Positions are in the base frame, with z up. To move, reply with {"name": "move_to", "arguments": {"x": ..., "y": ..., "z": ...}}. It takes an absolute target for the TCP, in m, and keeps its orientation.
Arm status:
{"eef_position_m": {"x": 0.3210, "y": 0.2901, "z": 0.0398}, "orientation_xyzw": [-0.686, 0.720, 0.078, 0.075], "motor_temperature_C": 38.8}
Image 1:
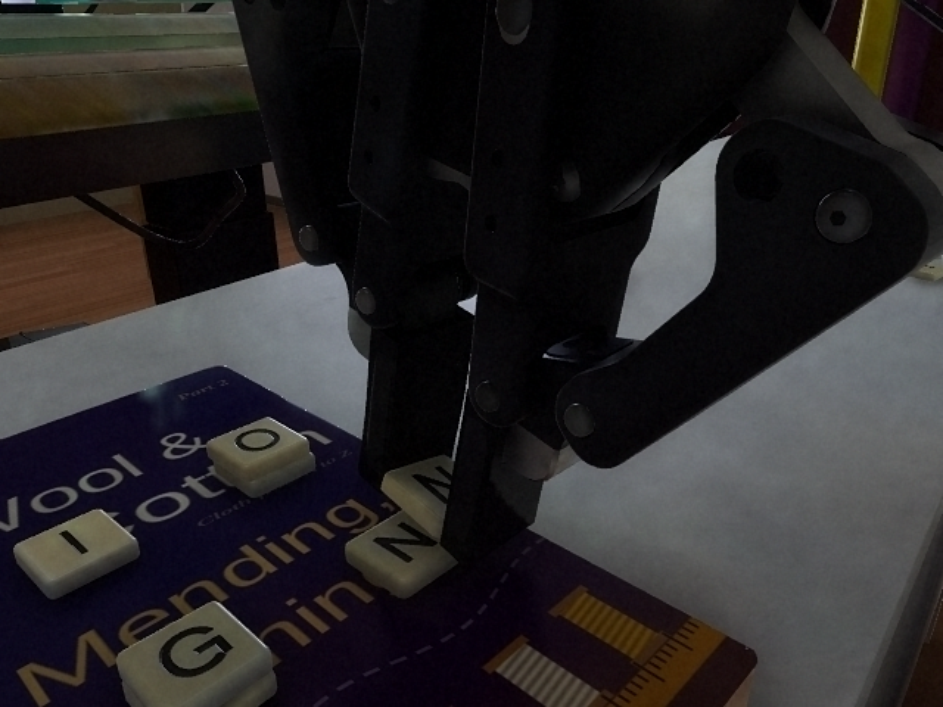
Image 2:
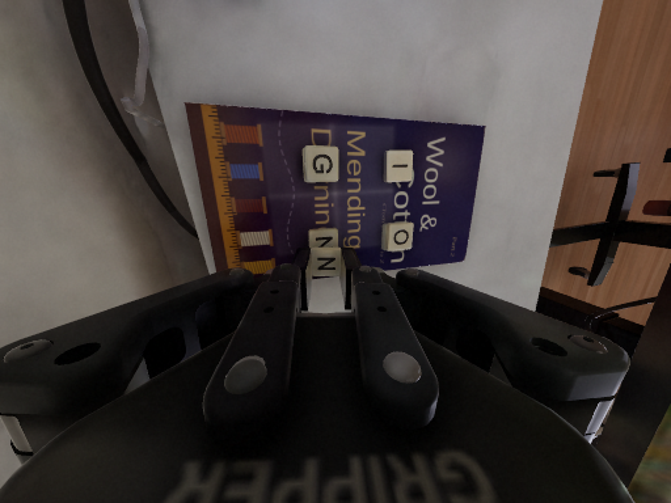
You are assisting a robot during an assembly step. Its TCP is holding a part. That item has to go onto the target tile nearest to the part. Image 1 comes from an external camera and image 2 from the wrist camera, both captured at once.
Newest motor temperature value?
38.8 C

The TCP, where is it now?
{"x": 0.3210, "y": 0.2901, "z": 0.0398}
